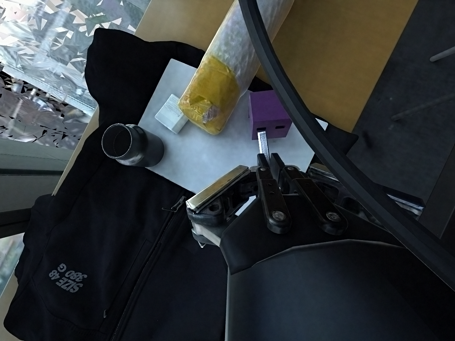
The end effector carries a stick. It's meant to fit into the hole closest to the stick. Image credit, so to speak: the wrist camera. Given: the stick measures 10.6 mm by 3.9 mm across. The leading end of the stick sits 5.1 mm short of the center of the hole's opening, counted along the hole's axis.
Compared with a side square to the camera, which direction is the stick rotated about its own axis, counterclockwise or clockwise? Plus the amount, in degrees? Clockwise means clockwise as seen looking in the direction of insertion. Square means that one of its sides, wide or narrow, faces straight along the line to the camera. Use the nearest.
Hard to tell from this view: probably between 11° clockwise and 36° counterclockwise. I'd look again from closer, or from another side.
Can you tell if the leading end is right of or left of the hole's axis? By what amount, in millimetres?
left, 0.1 mm
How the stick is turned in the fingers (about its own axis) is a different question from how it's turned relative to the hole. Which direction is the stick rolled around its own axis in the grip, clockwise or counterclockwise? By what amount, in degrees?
Unclear from this view: probably between 6° clockwise and 42° counterclockwise. I'd look again from closer, or from another side.
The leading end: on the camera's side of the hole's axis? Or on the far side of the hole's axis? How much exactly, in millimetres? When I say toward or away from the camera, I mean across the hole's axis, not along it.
camera's side, 0.1 mm
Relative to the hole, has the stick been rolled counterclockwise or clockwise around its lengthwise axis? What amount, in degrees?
Can't tell exactly from this view: somewhere between 13° clockwise and 34° counterclockwise. I'd look again from closer, or from another side.
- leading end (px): [261, 132]
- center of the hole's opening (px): [261, 128]
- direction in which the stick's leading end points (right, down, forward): [-0.02, -0.92, 0.38]
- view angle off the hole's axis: 54°
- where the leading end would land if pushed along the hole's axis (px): [261, 128]
